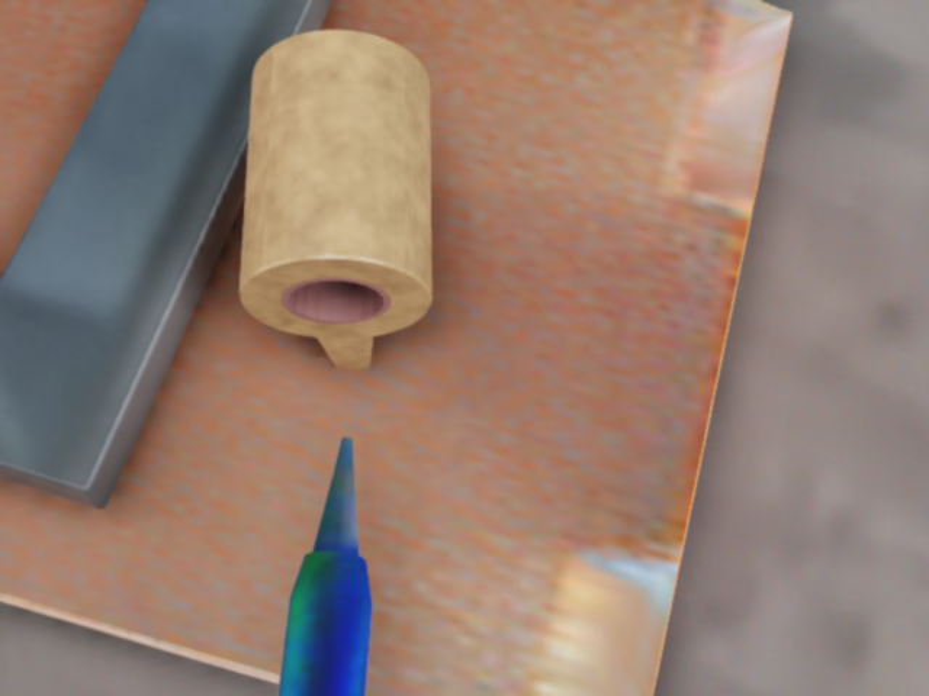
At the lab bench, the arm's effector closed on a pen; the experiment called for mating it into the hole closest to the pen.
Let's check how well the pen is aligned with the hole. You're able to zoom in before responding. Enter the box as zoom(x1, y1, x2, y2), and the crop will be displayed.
zoom(160, 146, 710, 696)
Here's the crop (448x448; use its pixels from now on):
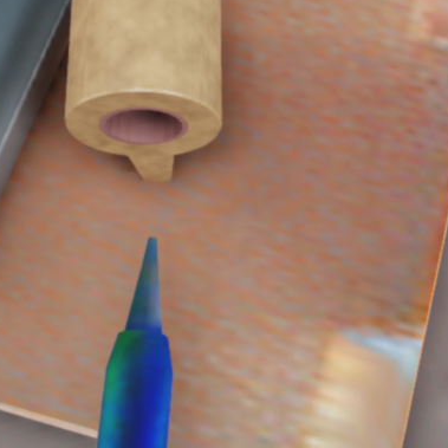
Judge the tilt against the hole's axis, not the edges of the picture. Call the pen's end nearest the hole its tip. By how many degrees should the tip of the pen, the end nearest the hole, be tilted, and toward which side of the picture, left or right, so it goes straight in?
4° to the left
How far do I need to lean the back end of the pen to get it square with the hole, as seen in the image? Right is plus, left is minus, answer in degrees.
4°
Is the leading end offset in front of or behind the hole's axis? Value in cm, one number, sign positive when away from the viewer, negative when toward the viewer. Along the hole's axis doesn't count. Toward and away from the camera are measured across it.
-0.8
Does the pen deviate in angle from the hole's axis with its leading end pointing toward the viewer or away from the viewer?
away
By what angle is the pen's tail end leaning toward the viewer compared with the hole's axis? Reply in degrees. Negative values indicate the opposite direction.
5
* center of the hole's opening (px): (143, 126)
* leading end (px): (152, 238)
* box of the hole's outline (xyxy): [104, 109, 182, 142]
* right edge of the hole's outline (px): (182, 127)
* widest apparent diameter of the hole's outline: 78 px
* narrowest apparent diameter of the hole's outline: 33 px
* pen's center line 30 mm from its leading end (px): (136, 404)
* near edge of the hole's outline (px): (144, 109)
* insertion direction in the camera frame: [-0.02, -0.92, 0.39]
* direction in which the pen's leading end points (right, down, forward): [0.04, -0.88, 0.47]
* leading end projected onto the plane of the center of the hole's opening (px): (155, 108)
